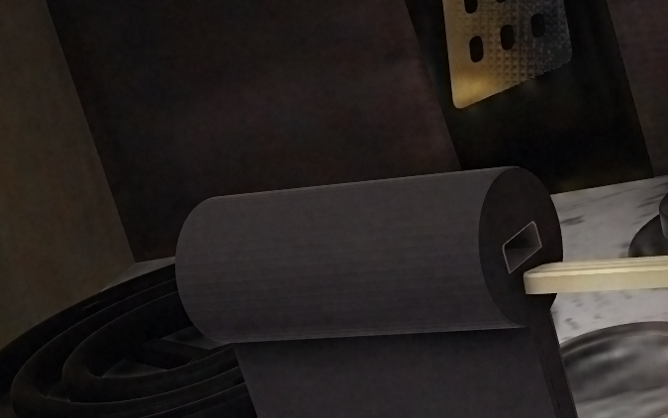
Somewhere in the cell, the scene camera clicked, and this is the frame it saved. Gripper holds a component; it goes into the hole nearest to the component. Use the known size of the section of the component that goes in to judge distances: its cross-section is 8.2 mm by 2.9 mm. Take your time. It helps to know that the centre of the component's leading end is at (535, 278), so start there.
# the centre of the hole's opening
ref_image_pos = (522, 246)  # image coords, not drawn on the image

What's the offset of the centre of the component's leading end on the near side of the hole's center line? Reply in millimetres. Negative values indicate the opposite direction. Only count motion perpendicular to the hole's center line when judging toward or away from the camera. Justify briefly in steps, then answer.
Leading end at (535, 278), hole at (522, 246)
Gap along the axis ≈ 0.7 mm
Pushed straight in, it lands at (530, 278)
Its miss has a component of 6.6 px to the far side
Scale that way ≈ 3.7 px/mm
Offset = 6.6 / 3.7 = 1.8 mm
Final answer: -1.8

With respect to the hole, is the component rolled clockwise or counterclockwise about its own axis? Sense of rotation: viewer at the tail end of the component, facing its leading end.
Clockwise

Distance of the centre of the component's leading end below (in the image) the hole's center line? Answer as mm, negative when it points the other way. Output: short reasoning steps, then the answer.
Leading end at (535, 278), hole at (522, 246)
Gap along the axis ≈ 0.7 mm
Pushed straight in, it lands at (530, 278)
Its miss has a component of 32.7 px toward the bottom of the picture
Scale that way ≈ 7.01 px/mm
Offset = 32.7 / 7.01 = 4.7 mm
Final answer: 4.7
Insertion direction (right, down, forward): [-0.82, 0.06, 0.57]
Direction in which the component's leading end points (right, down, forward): [-0.81, 0.05, 0.58]
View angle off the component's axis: 58°
